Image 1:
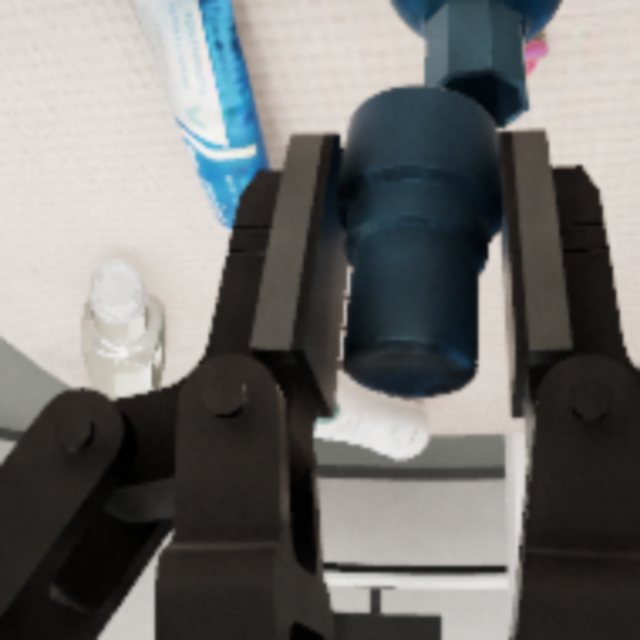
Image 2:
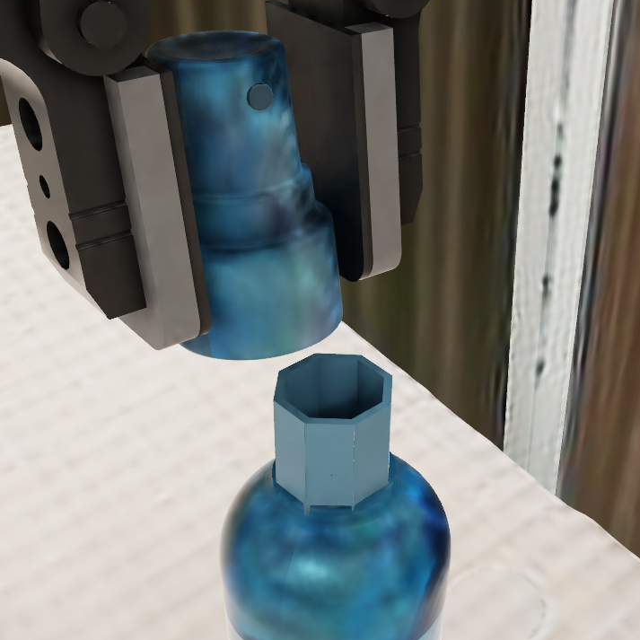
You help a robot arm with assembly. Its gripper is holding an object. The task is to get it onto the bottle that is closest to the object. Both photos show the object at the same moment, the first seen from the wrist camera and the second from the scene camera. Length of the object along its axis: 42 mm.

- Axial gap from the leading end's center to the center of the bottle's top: 11.7 mm
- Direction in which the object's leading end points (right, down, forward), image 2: [-0.03, 0.87, 0.49]
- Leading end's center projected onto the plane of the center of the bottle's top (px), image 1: [425, 80]
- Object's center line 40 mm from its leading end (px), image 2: [225, 56]
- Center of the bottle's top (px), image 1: [477, 102]
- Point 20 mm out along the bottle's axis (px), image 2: [332, 278]

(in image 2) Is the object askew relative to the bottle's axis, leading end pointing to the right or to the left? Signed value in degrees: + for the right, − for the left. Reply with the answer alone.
3

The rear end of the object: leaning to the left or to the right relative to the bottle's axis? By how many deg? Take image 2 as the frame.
Left, 3°
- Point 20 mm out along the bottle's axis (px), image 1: [479, 201]
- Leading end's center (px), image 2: [258, 323]
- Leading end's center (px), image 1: [423, 136]
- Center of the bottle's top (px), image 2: [333, 386]
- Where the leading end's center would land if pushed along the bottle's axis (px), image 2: [261, 385]
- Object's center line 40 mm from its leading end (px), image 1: [418, 364]

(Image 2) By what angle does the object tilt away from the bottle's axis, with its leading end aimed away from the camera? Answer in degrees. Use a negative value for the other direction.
-7

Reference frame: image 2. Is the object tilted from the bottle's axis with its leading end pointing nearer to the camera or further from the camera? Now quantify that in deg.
Nearer, 7°
